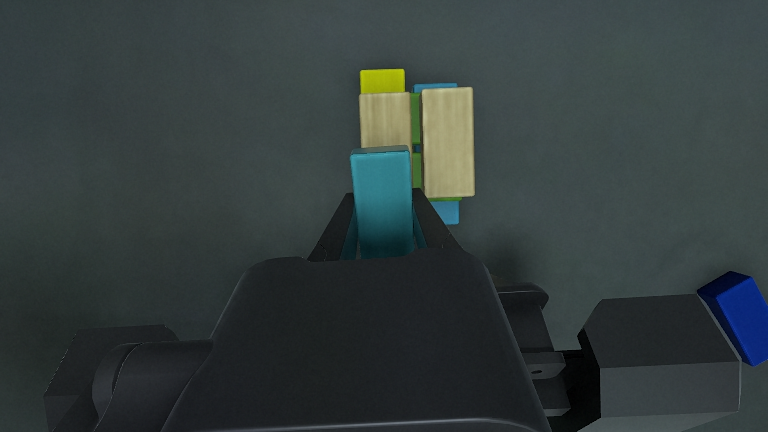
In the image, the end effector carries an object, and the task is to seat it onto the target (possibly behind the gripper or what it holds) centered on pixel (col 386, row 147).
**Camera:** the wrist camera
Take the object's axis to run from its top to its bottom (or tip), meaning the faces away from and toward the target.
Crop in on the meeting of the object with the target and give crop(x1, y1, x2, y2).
crop(270, 0, 670, 400)
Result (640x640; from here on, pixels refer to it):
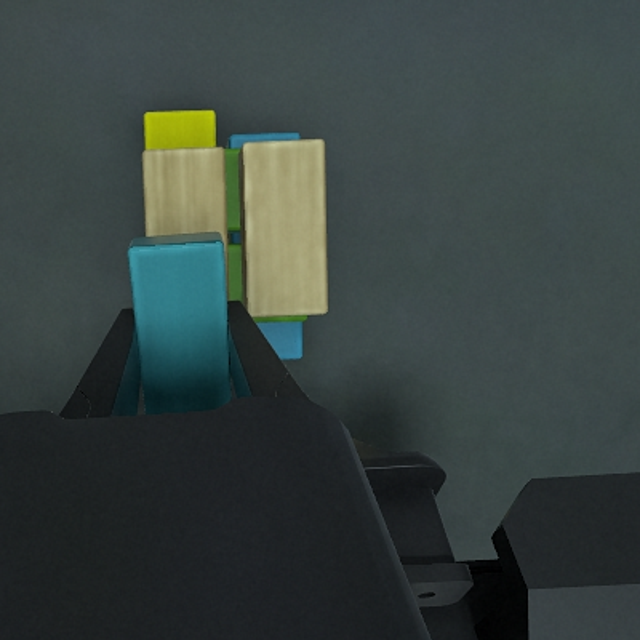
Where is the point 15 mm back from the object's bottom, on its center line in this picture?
(182, 340)
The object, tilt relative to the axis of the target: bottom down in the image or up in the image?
Up
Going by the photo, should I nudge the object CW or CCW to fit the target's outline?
Nudge it 2° CW.
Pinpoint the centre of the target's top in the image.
(186, 236)
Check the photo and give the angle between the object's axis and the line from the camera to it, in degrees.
19°
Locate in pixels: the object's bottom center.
(183, 323)
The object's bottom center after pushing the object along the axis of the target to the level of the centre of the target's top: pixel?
(183, 321)
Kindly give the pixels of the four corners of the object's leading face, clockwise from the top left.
(131, 236), (221, 230), (230, 401), (149, 406)
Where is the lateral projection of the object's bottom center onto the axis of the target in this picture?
(187, 234)
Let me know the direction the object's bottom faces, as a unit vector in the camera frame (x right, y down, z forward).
[0.01, -0.36, 0.93]
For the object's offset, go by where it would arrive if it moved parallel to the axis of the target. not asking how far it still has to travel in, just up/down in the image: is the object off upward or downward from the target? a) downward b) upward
a
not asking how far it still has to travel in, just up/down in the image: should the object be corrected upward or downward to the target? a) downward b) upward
b
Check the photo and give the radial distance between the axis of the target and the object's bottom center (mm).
27 mm
